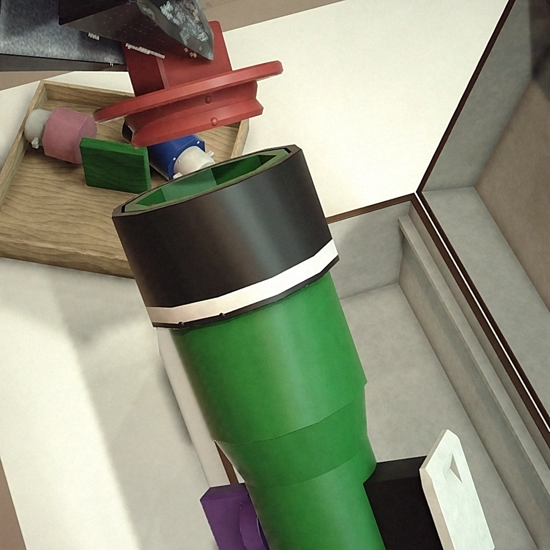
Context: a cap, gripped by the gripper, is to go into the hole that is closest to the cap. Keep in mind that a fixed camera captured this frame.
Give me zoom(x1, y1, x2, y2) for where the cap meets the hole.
zoom(110, 50, 380, 320)
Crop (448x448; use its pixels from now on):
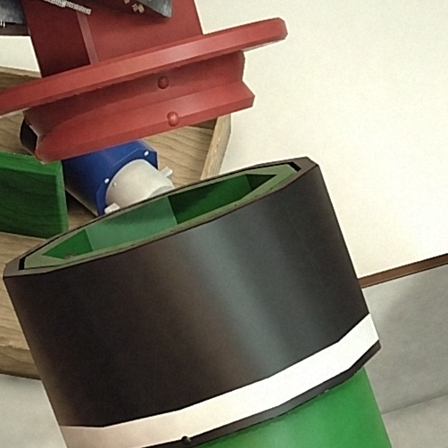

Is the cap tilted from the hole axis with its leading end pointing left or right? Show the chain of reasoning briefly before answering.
Leading end at (147, 135)
20 mm back along its center line: (117, 26)
If it were straight, that would be at (109, 28)
The difference has a component of 8.3 px right
At about 5.63 px/mm, that's 8.3 / 5.63 = 1.5 mm
Its back end leans asin(1.5 / 20) = 4° that way, so its leading end points left
Final answer: left

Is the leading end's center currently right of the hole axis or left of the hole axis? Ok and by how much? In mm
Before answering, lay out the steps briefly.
Leading end at (147, 135), hole at (159, 214)
Gap along the axis ≈ 14.4 mm
Pushed straight in, it lands at (175, 210)
Its miss has a component of 16.3 px right
Scale that way ≈ 5.51 px/mm
Offset = 16.3 / 5.51 = 3.0 mm
Final answer: 3.0 mm right

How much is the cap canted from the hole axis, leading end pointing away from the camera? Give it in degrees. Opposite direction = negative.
-4
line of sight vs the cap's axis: 89°
